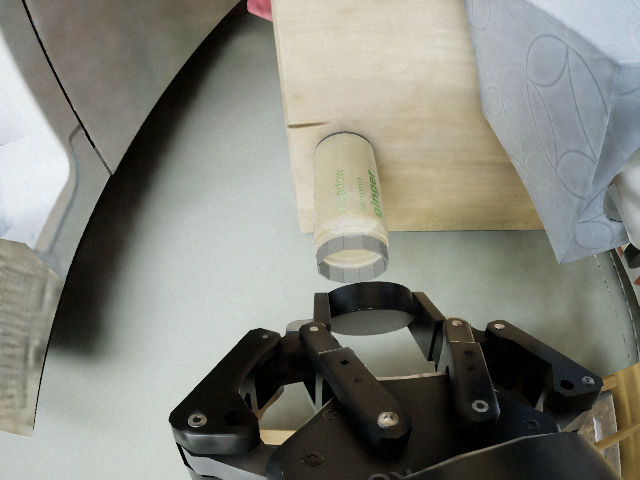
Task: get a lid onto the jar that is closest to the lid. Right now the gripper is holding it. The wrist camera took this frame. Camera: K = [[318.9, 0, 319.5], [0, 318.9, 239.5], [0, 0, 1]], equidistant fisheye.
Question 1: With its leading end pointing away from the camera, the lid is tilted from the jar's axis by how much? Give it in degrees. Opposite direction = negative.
-2
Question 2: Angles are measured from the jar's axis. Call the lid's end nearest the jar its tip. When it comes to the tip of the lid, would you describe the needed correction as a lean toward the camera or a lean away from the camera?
Away
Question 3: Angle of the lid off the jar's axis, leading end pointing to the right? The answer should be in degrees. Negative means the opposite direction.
0
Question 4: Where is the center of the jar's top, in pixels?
[352, 267]
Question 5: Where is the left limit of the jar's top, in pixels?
[316, 270]
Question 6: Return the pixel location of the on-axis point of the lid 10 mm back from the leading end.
[368, 317]
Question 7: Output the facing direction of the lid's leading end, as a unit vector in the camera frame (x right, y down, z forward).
[0.00, -0.85, 0.53]
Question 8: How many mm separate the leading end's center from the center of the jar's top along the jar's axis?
22.2 mm
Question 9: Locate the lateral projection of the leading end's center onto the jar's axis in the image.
[354, 302]
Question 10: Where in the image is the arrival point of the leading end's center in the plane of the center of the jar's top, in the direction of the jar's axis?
[364, 264]
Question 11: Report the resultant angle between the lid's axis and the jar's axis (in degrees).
2
